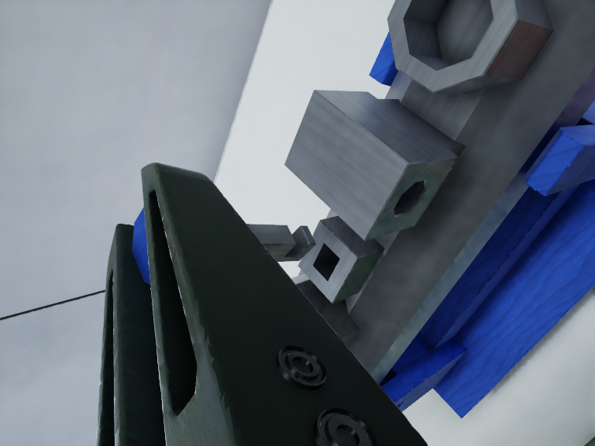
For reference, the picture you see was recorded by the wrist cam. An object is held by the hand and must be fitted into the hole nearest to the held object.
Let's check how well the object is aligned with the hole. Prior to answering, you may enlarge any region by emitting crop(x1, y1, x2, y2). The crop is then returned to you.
crop(230, 150, 400, 320)
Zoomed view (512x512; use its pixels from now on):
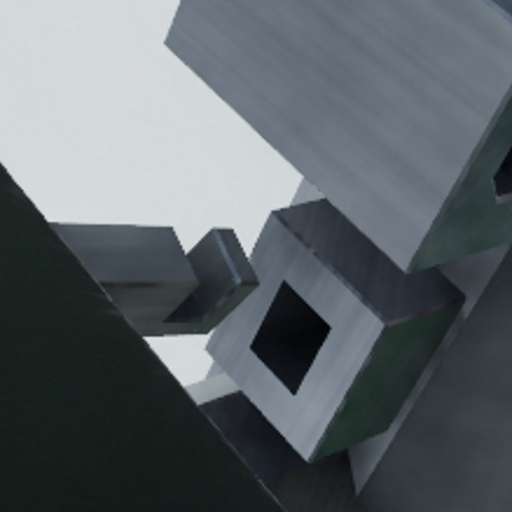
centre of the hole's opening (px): (289, 338)
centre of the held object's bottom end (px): (221, 281)
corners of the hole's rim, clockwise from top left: (283, 278), (332, 328), (294, 397), (248, 347)
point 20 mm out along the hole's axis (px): (125, 392)
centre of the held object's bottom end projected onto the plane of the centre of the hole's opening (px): (295, 261)

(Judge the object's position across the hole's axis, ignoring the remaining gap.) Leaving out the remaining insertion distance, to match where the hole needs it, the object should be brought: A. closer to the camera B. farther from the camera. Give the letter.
B

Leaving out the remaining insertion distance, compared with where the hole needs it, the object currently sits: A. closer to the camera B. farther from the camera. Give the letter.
A

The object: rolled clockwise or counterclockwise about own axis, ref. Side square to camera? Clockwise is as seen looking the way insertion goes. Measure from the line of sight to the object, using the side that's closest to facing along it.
counterclockwise

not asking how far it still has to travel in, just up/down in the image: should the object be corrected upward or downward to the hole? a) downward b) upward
a

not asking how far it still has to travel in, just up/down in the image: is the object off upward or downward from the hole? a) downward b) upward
b

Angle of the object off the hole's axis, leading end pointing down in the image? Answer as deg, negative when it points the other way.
11

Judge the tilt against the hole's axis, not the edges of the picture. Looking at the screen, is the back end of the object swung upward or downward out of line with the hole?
upward

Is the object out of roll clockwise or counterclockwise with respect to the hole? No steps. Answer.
clockwise

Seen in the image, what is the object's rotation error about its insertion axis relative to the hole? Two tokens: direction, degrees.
clockwise 15
